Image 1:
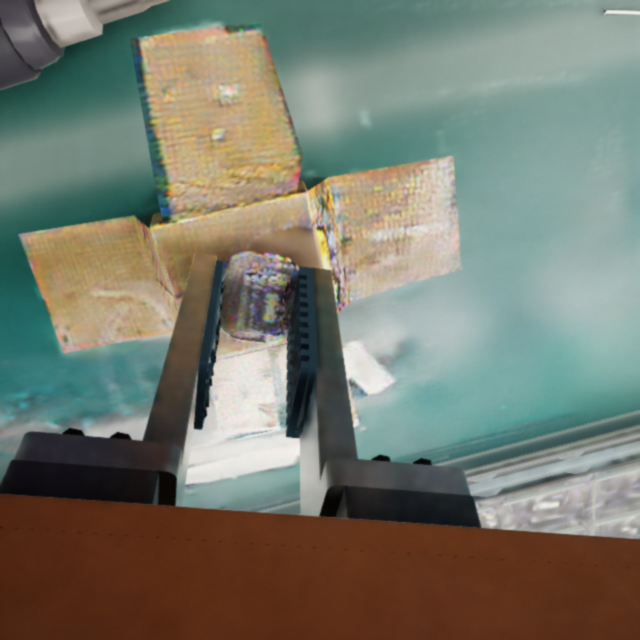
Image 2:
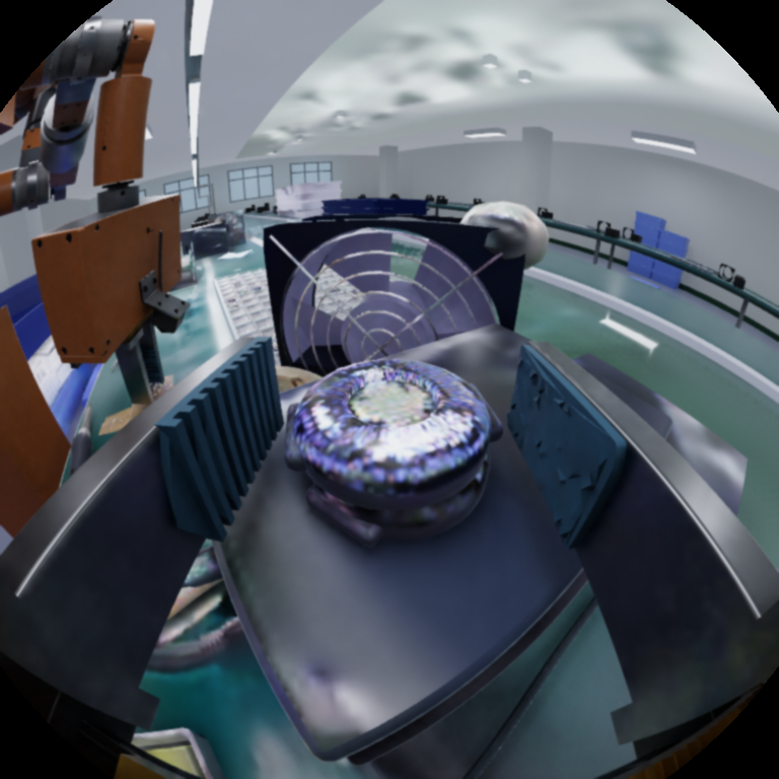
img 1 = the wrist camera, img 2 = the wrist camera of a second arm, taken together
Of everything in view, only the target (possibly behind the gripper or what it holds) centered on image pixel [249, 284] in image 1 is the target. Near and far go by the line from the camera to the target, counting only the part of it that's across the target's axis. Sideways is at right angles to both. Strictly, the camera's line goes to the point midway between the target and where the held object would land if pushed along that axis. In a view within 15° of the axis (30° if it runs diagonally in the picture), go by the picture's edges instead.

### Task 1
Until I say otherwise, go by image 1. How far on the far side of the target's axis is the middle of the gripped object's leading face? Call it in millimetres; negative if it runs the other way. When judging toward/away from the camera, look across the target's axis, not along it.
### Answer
-0.2
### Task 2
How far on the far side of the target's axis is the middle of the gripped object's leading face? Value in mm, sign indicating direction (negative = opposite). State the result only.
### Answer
-0.2
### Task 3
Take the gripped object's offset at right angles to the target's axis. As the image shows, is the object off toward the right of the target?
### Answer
Yes
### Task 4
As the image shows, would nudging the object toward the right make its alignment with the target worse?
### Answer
Yes
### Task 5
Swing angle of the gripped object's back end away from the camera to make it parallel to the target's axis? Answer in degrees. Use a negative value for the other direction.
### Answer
-2
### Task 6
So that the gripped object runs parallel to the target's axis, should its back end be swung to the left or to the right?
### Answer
right
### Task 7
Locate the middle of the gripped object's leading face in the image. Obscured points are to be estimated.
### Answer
[259, 298]
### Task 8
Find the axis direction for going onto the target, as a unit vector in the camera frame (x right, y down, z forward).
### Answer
[-0.14, -0.49, 0.86]
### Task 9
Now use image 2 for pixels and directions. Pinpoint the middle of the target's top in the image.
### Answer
[151, 400]
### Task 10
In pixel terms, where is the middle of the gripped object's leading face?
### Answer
[148, 390]
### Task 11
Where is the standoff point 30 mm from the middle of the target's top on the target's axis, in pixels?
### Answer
[141, 373]
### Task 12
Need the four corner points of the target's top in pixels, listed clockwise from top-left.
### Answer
[133, 395], [173, 382], [172, 405], [128, 420]
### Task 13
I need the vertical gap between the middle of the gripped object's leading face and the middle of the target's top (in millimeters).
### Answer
10.0
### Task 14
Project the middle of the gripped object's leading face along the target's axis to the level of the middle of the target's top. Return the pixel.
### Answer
[152, 398]
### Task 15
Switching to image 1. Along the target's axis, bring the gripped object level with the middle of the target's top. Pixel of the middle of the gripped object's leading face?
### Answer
[257, 282]
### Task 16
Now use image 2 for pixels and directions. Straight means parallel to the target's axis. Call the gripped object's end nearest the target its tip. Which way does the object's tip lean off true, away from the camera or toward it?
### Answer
Away
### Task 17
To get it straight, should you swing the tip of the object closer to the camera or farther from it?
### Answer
closer
